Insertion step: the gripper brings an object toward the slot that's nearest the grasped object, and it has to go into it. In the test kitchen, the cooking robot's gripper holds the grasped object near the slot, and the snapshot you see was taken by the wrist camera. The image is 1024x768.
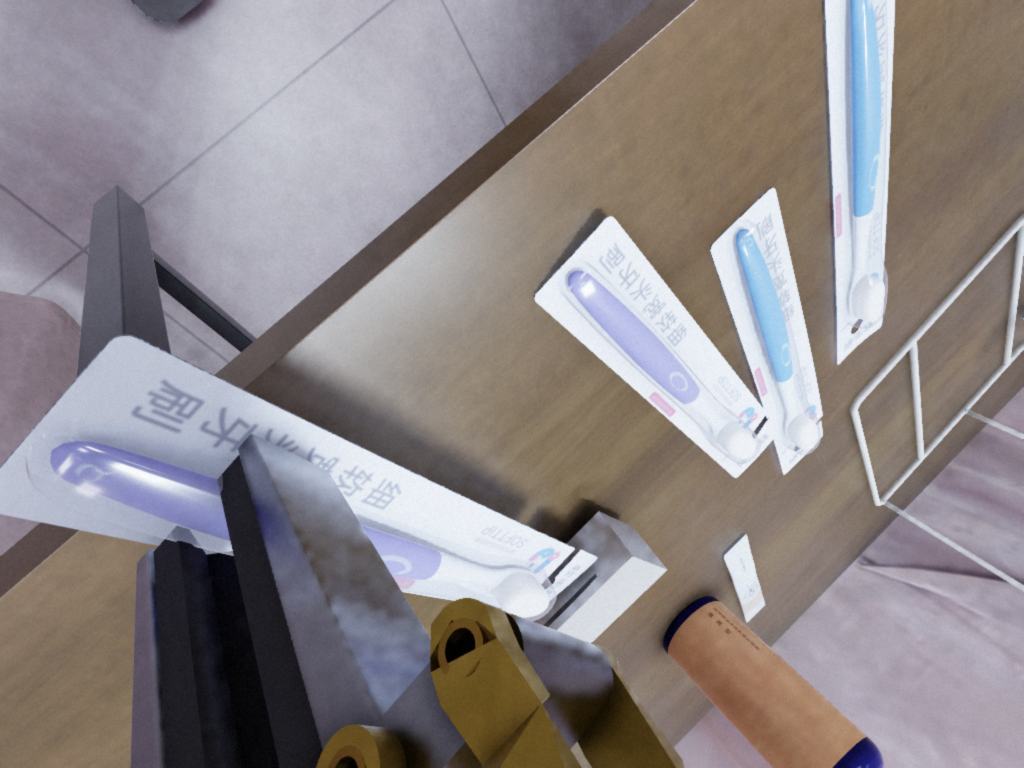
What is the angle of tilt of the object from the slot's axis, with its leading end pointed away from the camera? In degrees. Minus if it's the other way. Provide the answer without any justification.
9

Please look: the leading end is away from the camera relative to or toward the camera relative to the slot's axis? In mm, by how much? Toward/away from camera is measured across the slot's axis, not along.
toward, 0.5 mm

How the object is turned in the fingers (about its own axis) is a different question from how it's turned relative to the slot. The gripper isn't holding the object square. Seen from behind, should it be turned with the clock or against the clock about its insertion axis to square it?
It should be turned against the clock.

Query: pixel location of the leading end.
[567, 585]

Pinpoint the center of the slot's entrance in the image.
[566, 605]

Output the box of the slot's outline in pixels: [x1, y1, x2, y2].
[538, 574, 595, 635]

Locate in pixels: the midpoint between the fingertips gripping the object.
[239, 522]

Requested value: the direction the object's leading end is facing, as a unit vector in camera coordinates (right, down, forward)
[0.48, 0.40, 0.78]

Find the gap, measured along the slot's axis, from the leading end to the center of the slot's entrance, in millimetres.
3.4 mm

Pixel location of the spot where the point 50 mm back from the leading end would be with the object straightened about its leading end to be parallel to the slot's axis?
[502, 567]

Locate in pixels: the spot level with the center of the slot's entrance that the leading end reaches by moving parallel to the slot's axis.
[571, 586]
